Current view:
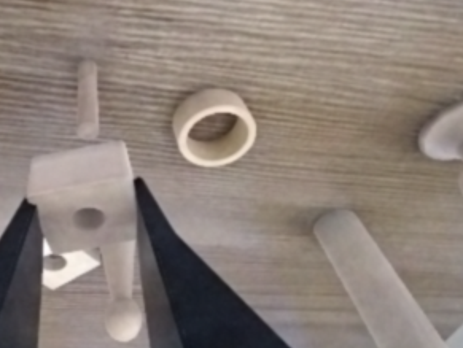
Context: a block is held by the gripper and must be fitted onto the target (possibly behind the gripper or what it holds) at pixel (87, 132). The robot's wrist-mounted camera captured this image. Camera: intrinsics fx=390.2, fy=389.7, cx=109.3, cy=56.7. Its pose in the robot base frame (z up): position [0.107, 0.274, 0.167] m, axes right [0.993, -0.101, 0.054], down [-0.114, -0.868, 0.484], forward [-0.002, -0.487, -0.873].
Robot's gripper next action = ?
It's lined up and straight, so guide it straight on.

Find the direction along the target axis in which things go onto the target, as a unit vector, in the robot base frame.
[0.00, 0.00, -1.00]

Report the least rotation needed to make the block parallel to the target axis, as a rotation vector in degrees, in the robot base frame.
[-1, -1, 0]

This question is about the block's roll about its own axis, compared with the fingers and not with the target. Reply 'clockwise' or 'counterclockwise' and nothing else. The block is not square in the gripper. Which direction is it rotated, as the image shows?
counterclockwise

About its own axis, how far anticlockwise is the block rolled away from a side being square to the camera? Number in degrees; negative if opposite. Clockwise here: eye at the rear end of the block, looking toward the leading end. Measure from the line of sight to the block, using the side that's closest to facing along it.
12.4

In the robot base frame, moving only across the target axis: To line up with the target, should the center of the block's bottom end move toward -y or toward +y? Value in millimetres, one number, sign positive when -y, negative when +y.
0.4

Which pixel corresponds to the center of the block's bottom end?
(87, 179)

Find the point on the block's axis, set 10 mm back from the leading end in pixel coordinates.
(88, 203)

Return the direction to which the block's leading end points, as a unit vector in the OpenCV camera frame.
[-0.07, -0.50, 0.87]

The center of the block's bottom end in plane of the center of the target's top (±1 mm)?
no

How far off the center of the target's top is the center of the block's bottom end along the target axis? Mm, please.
24.3 mm

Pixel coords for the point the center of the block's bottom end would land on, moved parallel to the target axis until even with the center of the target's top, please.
(87, 131)
